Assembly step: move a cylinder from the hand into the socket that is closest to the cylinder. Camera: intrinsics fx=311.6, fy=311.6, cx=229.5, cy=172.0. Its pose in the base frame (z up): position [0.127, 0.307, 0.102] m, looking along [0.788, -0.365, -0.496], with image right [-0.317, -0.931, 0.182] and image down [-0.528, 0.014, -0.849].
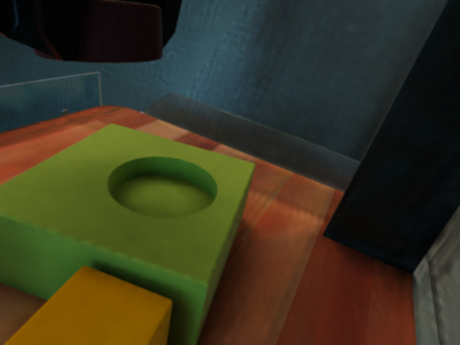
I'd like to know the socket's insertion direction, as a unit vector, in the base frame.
[0.00, 0.00, -1.00]

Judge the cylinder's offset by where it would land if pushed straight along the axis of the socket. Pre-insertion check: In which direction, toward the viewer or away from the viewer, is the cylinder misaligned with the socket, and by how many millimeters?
Away from the viewer, 16 mm

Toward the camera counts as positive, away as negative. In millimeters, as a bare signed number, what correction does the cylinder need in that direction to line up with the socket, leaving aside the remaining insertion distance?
16

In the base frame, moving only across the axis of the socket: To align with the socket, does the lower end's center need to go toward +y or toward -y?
-y

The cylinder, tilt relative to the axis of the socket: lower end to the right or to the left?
Right

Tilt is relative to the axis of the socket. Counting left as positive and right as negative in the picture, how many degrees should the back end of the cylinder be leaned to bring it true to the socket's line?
-6°

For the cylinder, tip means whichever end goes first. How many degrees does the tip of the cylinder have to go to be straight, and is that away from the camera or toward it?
6°, away from the camera
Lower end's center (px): (102, 55)
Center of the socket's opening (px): (164, 182)
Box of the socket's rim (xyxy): [107, 156, 217, 217]
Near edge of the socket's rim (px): (168, 217)
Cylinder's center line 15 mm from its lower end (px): (97, 7)
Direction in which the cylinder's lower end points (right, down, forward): [-0.06, 0.90, 0.43]
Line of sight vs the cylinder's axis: 84 degrees
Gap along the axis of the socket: 41 mm
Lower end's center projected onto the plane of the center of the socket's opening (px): (104, 159)
